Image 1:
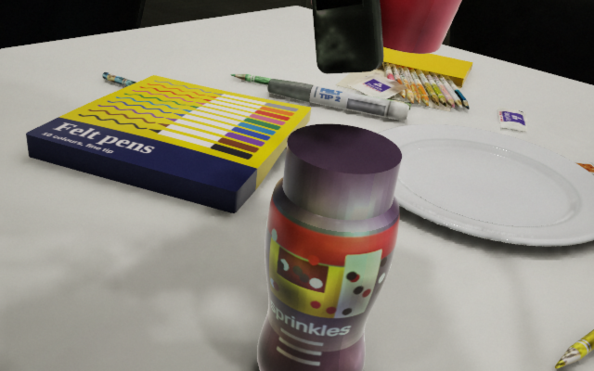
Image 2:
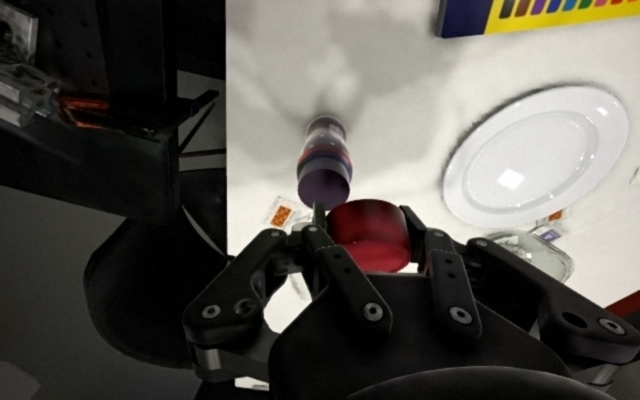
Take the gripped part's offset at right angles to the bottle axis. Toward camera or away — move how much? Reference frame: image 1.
26.6 mm toward the camera.
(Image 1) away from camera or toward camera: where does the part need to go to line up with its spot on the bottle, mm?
toward camera, 26.6 mm
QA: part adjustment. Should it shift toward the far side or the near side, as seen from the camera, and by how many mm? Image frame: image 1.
Near side, 26.6 mm
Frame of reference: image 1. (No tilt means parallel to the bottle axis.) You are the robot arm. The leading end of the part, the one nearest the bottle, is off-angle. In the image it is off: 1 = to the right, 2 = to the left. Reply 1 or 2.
2
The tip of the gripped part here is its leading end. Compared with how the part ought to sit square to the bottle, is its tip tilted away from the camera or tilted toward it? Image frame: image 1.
Away from the camera
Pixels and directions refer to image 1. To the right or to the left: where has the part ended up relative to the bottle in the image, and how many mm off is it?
To the right, 3.7 mm
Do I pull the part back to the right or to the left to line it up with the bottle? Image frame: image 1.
left
